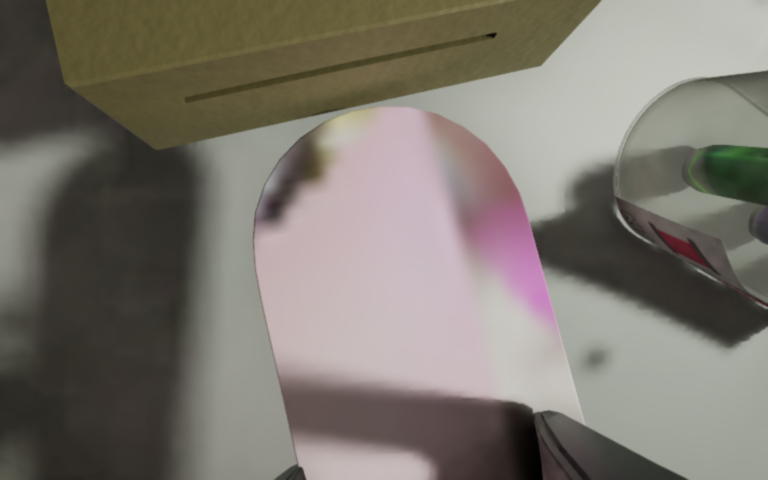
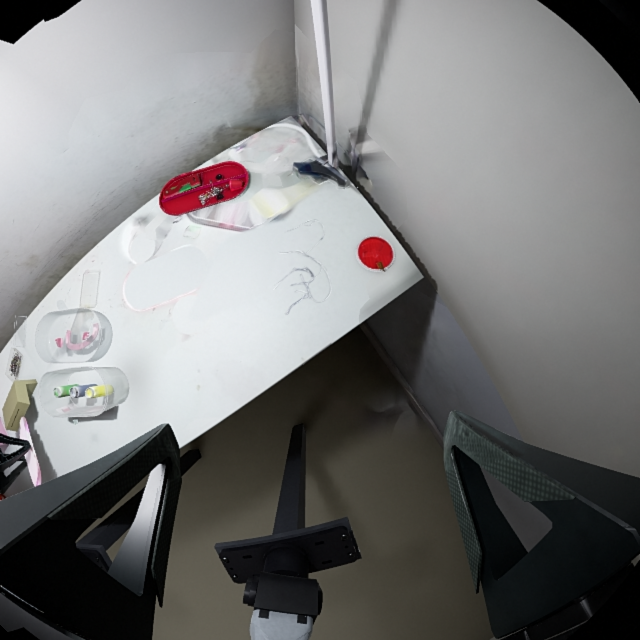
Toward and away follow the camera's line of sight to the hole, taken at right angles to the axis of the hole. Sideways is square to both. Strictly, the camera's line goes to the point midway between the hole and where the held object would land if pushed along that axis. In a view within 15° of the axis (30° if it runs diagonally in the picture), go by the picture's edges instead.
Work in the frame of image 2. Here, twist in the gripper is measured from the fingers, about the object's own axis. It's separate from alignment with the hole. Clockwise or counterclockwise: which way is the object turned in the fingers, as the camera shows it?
clockwise
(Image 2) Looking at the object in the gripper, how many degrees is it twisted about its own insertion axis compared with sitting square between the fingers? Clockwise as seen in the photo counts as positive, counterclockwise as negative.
8.7°
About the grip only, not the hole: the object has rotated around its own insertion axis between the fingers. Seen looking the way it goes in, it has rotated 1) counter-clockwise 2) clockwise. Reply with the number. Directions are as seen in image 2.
2
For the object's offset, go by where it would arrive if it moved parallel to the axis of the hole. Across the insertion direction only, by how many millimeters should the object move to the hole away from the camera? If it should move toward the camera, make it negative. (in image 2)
-3.7 mm
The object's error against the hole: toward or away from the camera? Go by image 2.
Away
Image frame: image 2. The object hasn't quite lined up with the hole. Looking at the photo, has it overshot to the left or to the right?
It has overshot to the right.
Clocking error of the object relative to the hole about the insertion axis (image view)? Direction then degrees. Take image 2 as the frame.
CCW 4.8 deg
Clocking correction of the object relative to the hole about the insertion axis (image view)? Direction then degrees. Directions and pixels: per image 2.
CW 4.8 deg
